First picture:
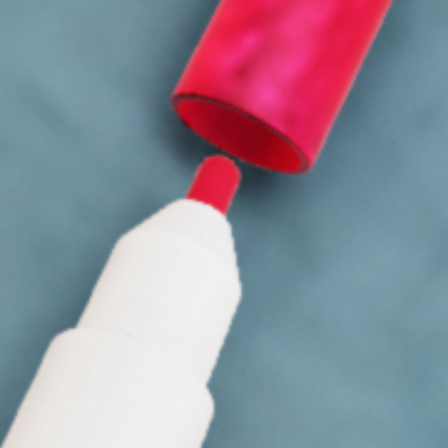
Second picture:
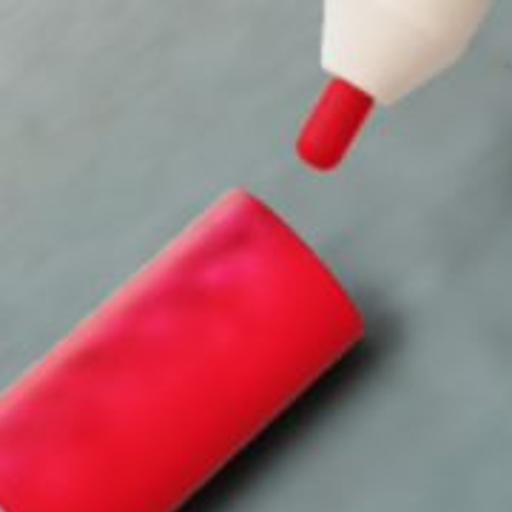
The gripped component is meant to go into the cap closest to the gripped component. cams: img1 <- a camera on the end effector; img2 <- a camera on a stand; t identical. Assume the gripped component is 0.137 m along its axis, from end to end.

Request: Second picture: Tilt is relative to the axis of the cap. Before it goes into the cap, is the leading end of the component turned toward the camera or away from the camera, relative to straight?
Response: away
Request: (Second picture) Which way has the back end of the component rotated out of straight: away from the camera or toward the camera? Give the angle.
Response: Toward the camera, 11°
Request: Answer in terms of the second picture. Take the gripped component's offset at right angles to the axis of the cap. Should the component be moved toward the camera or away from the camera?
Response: away from the camera
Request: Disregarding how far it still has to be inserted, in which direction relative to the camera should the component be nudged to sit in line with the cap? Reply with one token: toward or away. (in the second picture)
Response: away
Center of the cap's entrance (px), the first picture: (239,136)
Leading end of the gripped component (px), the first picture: (224,162)
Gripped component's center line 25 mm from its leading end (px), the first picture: (127,389)
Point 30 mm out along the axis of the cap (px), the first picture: (100,416)
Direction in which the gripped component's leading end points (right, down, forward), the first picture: [0.34, -0.67, 0.66]
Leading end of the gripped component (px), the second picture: (309,165)
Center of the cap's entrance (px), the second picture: (299,260)
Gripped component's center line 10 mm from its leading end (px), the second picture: (373,53)
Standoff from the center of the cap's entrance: 5.0 mm
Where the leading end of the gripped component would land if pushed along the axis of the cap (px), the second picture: (263,207)
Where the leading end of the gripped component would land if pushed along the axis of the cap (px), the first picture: (246,117)
